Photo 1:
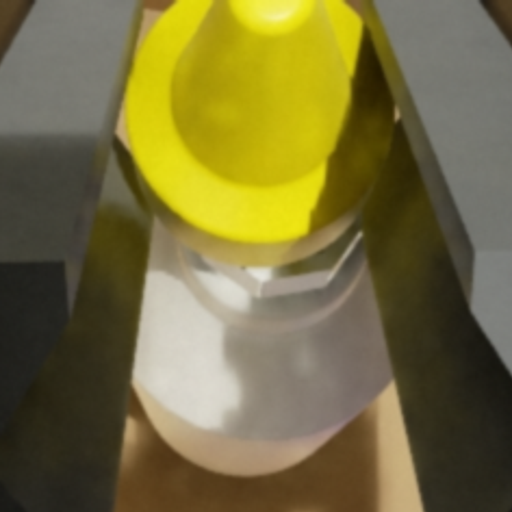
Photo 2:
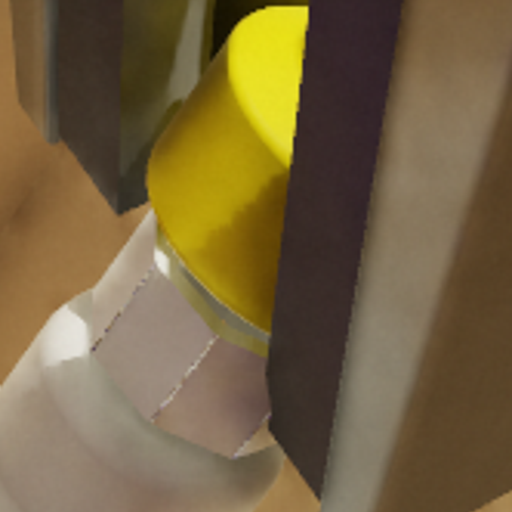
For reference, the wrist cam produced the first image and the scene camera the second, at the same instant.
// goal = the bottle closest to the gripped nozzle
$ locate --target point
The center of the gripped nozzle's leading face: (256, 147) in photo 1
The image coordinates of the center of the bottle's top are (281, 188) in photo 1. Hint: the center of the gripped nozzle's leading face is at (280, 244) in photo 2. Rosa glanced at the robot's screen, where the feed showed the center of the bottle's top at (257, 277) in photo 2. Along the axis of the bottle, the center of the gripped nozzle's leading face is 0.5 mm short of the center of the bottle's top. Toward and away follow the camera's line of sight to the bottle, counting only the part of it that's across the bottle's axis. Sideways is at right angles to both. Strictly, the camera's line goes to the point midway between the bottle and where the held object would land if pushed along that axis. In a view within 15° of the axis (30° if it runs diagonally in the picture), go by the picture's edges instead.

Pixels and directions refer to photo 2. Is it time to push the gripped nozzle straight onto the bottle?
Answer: No. Move the gripped nozzle 3.9 mm to the near side. Then slide it straight on.
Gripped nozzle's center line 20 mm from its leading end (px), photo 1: (264, 66)
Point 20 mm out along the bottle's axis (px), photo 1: (295, 115)
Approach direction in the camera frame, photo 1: [-0.01, 0.01, 1.00]
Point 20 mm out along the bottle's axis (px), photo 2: (433, 44)
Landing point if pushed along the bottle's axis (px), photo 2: (276, 250)
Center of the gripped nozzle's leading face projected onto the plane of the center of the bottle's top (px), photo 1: (256, 148)
